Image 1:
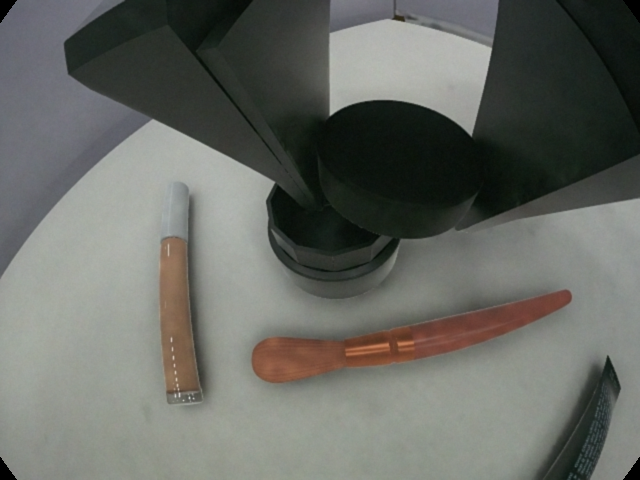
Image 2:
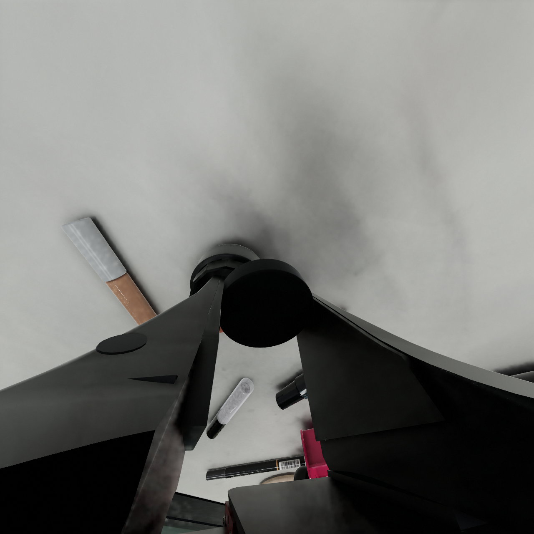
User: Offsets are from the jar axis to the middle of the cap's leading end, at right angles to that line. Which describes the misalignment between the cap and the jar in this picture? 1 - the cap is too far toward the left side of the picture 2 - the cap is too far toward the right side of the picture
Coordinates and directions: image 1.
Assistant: 2

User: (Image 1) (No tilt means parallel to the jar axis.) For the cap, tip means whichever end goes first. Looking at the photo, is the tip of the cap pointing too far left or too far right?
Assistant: It's pointing too far left.

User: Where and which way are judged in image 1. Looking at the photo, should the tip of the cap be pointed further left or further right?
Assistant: It should be pointed further right.

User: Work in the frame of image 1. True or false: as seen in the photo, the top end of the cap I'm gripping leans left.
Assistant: False

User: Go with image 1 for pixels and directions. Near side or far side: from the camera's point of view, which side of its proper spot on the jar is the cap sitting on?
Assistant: Far side
